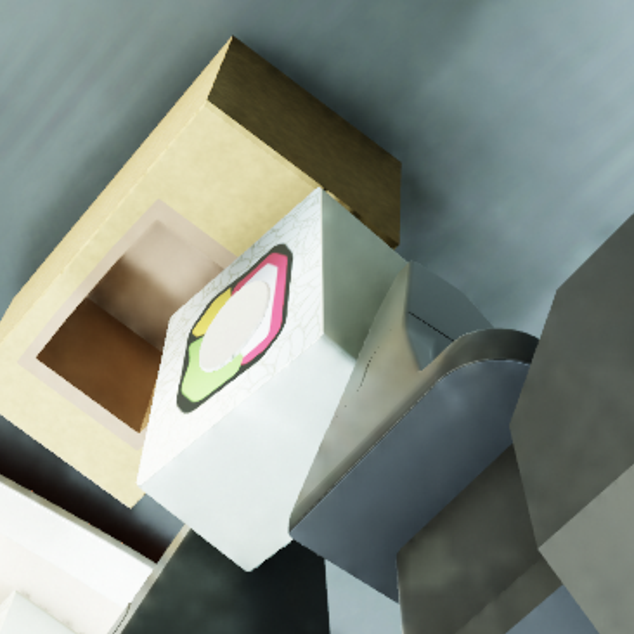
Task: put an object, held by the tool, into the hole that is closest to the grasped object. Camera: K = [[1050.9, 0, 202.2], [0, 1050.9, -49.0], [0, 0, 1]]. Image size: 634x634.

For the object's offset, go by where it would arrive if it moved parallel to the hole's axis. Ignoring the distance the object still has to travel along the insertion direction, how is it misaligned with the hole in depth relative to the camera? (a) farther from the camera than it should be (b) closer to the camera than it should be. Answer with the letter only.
b

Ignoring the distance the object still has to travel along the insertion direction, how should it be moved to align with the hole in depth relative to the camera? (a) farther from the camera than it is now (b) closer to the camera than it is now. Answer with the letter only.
a

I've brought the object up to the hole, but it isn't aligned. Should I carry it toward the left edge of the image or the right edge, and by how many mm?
The left edge, 22.1 mm

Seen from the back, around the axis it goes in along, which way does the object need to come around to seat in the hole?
Counterclockwise

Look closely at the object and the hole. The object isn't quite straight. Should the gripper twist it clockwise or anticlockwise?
anticlockwise

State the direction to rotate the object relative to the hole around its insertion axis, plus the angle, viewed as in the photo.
counterclockwise, 6°

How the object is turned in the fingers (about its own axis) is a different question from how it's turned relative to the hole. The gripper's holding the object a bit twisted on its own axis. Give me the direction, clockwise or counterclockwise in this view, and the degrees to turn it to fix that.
Counterclockwise, 8°

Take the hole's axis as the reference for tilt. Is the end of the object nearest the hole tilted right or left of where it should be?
left

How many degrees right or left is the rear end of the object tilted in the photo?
5° right.

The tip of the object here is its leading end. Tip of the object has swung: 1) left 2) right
1
